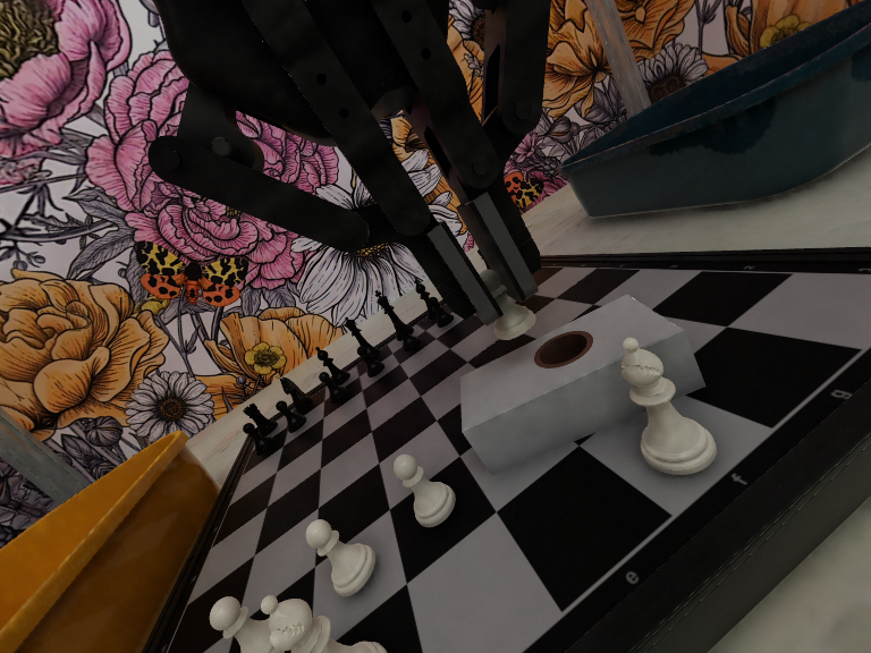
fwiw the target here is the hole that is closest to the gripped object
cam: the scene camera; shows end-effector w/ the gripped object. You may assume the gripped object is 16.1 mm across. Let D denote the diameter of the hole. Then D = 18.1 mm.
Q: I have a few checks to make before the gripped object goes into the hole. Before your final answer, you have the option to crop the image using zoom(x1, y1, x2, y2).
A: zoom(470, 260, 630, 420)
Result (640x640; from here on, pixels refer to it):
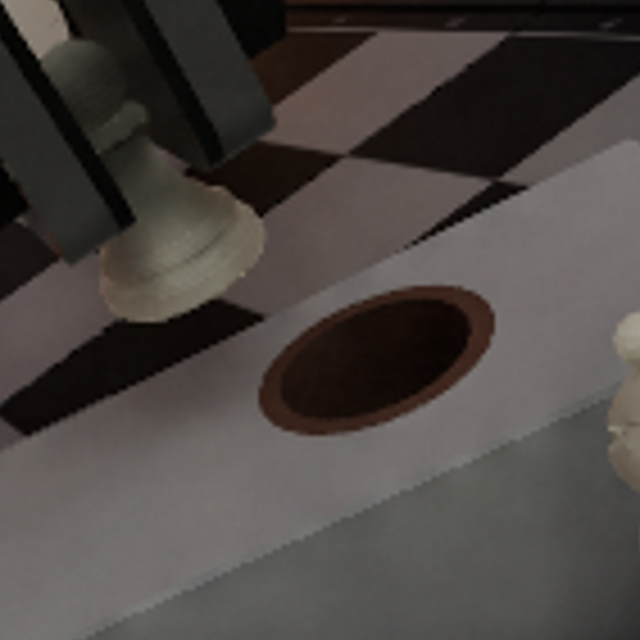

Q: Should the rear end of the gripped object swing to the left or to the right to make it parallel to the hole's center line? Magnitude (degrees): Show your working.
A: Lower end at [189, 274]
20 mm back along its center line: [87, 100]
If it were straight, that would be at [91, 97]
The difference has a component of 4.0 px to the left
At about 11.17 px/mm, that's 4.0 / 11.17 = 0.4 mm
Its rear end leans asin(0.4 / 20) = 1° that way, so its lower end points to the right
So: right, 1 degree

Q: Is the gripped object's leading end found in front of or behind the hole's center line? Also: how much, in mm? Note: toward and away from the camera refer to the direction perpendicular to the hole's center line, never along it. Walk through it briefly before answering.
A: Lower end at [189, 274], hole at [372, 357]
Gap along the axis ≈ 13.6 mm
Pushed straight in, it lands at [252, 386]
Its miss has a component of 26.2 px away from the viewer
Scale that way ≈ 5.22 px/mm
Offset = 26.2 / 5.22 = 5.0 mm
So: behind, 5.0 mm
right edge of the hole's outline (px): [464, 312]
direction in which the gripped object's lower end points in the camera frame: [0.53, 0.79, 0.30]
